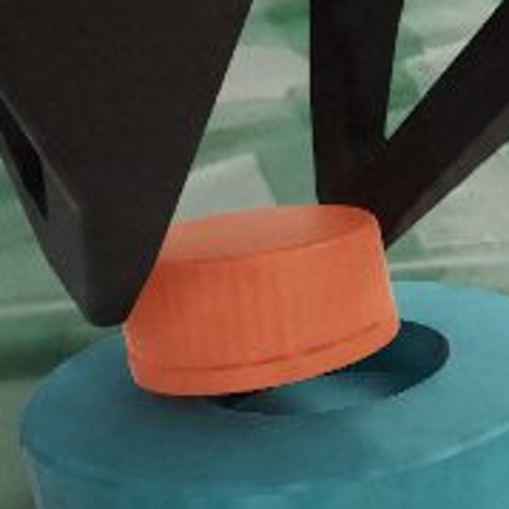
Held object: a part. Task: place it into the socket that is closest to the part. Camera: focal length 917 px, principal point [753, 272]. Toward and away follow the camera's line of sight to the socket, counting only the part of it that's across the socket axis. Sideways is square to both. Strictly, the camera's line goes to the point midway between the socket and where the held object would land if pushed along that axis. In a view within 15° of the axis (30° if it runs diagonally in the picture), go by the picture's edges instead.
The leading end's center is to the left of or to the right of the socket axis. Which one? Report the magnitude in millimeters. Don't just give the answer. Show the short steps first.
Leading end at [273, 344], socket at [326, 359]
Gap along the axis ≈ 3.5 mm
Pushed straight in, it lands at [276, 368]
Its miss has a component of 50.4 px left
Scale that way ≈ 7.89 px/mm
Offset = 50.4 / 7.89 = 6.4 mm
=> left, 6.4 mm
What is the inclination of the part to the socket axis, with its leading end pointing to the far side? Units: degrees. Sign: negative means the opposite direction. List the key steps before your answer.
If it were straight, the part would be seen about 68° from end-on
It's seen about 72° from end-on
Its rear end leans 72 - 68 = 4° to the far side, so its leading end points to the near side
=> -4
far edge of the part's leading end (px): [272, 312]
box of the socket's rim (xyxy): [189, 316, 450, 414]
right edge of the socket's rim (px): [448, 342]
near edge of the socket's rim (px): [335, 409]
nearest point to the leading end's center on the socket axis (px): [323, 336]
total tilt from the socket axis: 6 degrees
